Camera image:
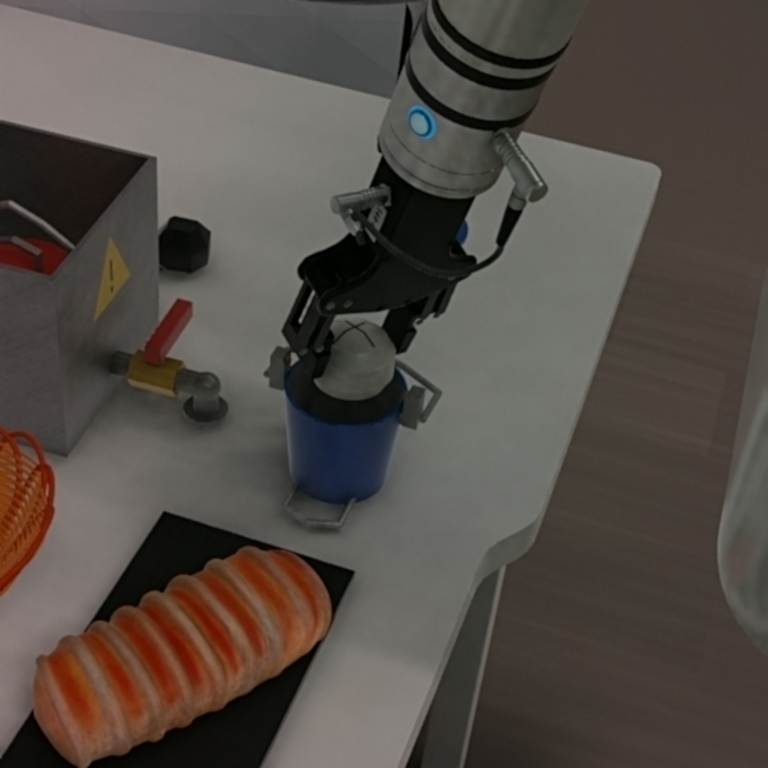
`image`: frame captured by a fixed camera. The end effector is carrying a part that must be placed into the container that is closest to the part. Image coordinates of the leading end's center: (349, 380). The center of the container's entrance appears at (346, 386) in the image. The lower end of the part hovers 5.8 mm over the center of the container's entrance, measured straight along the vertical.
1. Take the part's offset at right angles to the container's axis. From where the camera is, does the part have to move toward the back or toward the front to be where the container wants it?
back

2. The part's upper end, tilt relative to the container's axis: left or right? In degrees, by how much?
0°

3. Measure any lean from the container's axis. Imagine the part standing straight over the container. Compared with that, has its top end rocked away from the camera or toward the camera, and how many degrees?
Away from the camera, 5 degrees.

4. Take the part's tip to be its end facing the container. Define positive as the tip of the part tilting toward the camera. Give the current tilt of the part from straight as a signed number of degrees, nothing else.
5
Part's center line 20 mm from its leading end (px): (352, 349)
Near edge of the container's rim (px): (342, 425)
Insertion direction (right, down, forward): [-0.09, 0.76, 0.64]
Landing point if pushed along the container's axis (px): (348, 389)
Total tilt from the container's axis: 5°
